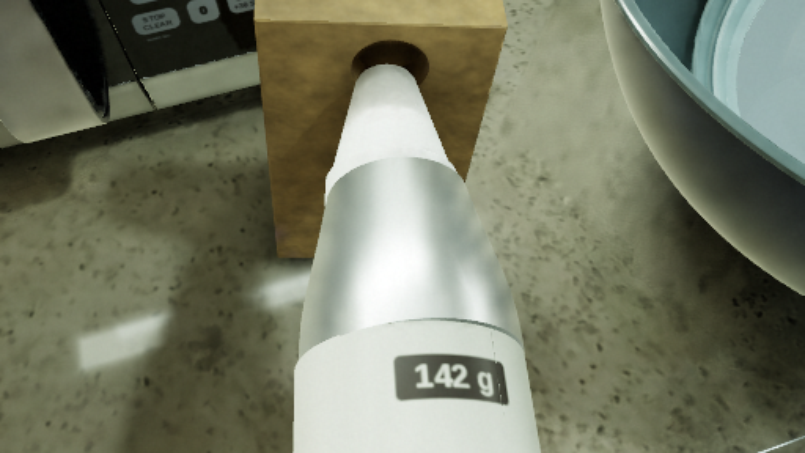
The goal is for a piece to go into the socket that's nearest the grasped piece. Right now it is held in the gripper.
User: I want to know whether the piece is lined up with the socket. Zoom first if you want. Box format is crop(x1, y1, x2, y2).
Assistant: crop(210, 0, 510, 300)
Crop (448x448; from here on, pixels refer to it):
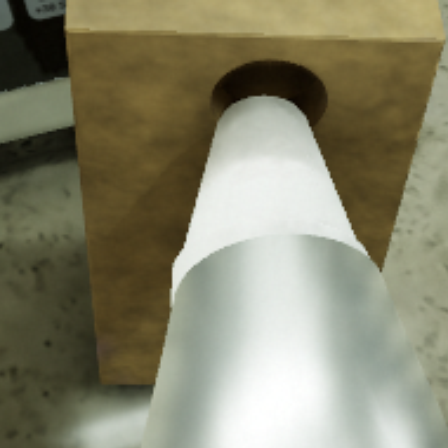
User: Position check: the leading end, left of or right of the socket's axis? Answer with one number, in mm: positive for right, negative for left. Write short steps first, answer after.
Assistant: Leading end at (261, 119), socket at (269, 102)
Gap along the axis ≈ 2.1 mm
Pushed straight in, it lands at (261, 112)
Its miss has a component of 8.7 px left
Scale that way ≈ 4.99 px/mm
Offset = 8.7 / 4.99 = 1.7 mm
Answer: -1.7
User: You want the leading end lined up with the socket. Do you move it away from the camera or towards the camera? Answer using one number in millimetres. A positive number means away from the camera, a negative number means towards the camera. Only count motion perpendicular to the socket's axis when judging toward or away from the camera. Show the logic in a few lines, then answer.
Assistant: Leading end at (261, 119), socket at (269, 102)
Gap along the axis ≈ 2.1 mm
Pushed straight in, it lands at (261, 112)
Its miss has a component of 9.2 px away from the camera
Scale that way ≈ 3.59 px/mm
Offset = 9.2 / 3.59 = 2.6 mm
Answer: -2.6
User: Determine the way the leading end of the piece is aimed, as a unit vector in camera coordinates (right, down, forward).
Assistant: [-0.07, -0.84, 0.54]
